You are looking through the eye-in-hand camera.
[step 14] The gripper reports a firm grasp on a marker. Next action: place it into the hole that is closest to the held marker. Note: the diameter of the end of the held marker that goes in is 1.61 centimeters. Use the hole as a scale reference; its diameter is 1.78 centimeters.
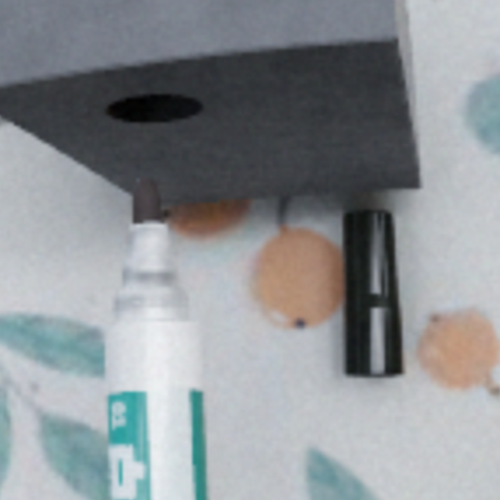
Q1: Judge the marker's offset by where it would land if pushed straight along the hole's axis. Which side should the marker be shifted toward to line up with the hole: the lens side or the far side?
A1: the far side
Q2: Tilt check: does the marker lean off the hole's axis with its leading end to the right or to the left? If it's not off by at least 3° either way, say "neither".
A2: neither
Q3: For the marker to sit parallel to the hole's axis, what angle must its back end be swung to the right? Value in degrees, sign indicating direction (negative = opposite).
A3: 0
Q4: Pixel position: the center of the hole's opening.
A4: (154, 109)
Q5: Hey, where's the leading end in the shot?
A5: (146, 179)
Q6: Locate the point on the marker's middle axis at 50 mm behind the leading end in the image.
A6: (158, 470)
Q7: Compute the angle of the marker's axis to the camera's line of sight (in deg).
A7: 74°
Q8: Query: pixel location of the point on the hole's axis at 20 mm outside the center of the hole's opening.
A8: (158, 213)
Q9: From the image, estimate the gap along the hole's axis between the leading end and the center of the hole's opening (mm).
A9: 16.2 mm
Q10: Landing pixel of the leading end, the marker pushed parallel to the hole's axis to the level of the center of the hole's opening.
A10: (143, 90)
